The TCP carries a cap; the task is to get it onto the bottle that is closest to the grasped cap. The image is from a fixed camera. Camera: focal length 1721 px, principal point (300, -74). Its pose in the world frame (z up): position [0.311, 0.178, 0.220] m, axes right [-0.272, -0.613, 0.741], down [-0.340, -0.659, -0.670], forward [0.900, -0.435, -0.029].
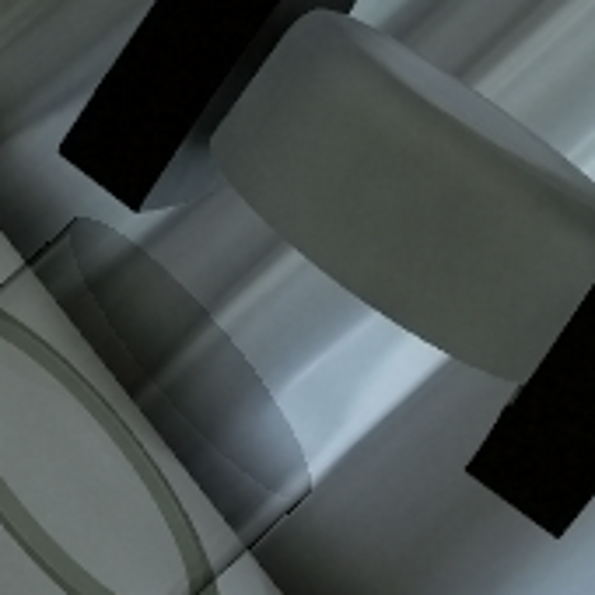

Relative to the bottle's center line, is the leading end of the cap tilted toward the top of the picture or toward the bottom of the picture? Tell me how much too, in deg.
13 degrees down

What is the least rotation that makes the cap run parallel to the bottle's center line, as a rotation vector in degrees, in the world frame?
[14, -3, 0]

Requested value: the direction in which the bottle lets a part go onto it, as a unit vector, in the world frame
[0.00, 0.00, -1.00]

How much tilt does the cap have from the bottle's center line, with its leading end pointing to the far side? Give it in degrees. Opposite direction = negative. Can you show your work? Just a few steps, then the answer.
If it were straight, the cap would be seen about 83° from end-on
It's seen about 78° from end-on
Its back end leans 83 - 78 = 5° to the near side, so its leading end points to the far side
Answer: 5

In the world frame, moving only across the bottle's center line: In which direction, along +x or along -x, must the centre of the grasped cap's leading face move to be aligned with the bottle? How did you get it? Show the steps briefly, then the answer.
Move toward the bottom of the picture ≈ -3.2 mm, along [-0.57, -0.82, 0.00]
Move to the far side ≈ -10.5 mm, along [0.82, -0.57, 0.00]
x: -3.2 × -0.57 + -10.5 × 0.82 = -6.8 mm
Answer: -x

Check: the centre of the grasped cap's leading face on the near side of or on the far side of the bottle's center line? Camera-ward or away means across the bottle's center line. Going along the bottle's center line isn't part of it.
Far side

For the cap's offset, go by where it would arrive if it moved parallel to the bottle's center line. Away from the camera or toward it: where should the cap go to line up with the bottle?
Toward it

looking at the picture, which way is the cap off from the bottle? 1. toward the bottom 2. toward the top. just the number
1

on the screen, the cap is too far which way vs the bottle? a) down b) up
a

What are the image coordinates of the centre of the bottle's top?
(191, 353)

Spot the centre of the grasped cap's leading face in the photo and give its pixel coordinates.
(377, 253)

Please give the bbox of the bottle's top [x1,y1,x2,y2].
[68, 215, 310, 498]

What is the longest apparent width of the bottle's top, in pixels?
363

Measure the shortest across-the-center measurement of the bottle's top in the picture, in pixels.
87

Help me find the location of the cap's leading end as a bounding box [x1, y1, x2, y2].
[204, 130, 551, 388]

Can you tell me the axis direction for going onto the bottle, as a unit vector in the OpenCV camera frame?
[-0.74, 0.67, 0.03]

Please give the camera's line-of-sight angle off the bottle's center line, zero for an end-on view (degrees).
76

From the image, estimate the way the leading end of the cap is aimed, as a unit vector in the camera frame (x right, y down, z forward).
[-0.56, 0.82, 0.08]

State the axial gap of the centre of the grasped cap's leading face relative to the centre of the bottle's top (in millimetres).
11.7

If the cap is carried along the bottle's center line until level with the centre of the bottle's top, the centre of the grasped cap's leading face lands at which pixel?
(251, 366)

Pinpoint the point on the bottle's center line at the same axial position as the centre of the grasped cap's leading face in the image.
(329, 229)
